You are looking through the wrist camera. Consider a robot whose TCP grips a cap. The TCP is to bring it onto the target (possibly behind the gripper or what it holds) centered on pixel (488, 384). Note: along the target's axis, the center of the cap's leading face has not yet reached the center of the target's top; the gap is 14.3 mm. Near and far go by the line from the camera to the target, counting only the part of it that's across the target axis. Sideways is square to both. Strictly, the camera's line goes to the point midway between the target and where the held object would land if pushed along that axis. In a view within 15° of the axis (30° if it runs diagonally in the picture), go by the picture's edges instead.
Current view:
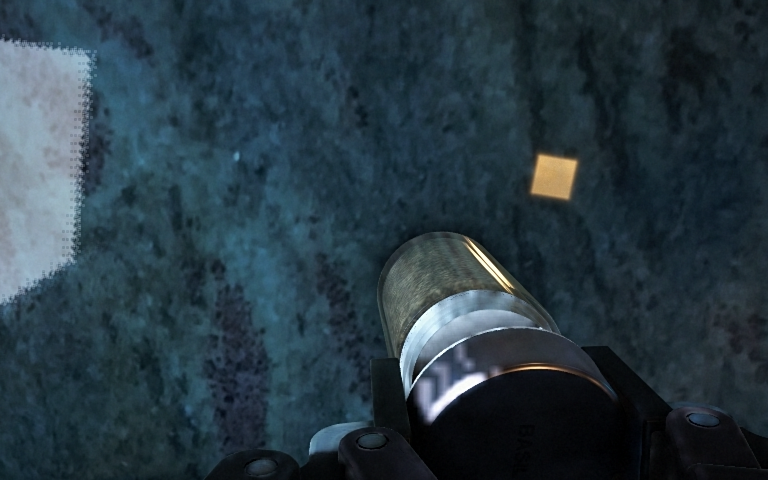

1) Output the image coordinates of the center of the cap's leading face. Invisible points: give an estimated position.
[503, 413]
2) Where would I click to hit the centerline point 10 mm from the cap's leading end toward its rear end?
[515, 444]
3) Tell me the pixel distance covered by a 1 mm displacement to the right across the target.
4.2
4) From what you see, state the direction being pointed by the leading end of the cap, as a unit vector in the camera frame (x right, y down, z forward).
[-0.10, -0.41, 0.90]
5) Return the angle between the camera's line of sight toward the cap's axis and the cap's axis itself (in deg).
41 degrees
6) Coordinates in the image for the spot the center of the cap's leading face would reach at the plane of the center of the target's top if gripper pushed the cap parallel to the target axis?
[489, 386]
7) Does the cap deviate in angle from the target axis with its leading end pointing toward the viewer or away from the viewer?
Toward
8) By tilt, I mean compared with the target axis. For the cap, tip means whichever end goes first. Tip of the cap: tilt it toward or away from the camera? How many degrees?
Away, 13°
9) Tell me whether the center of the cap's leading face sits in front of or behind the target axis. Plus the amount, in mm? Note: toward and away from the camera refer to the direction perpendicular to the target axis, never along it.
Behind, 0.5 mm
